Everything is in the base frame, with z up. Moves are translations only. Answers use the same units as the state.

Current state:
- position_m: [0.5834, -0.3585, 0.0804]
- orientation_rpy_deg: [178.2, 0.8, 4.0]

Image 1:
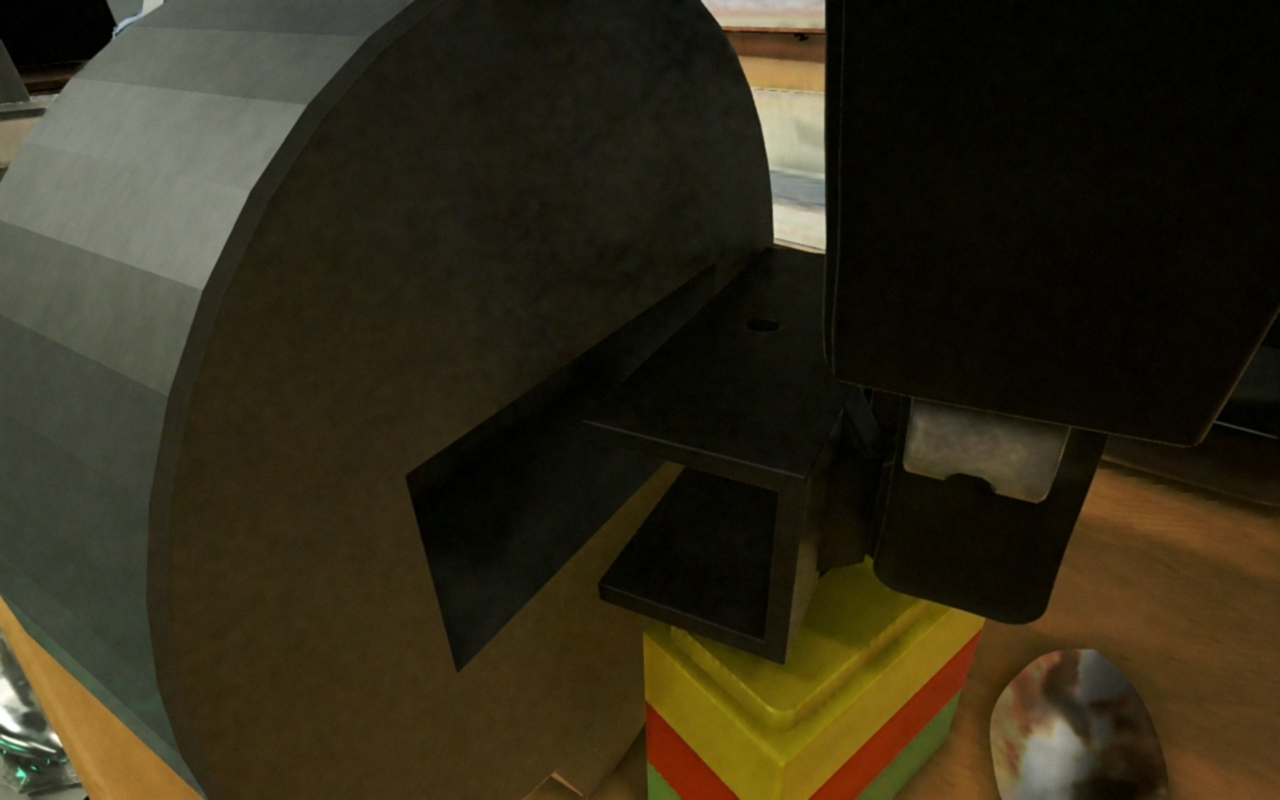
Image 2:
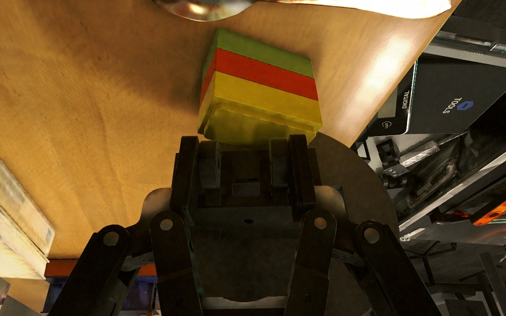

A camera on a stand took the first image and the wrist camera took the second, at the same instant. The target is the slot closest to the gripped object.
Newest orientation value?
[178.2, 0.8, 4.0]
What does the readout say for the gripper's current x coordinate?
0.5834 m
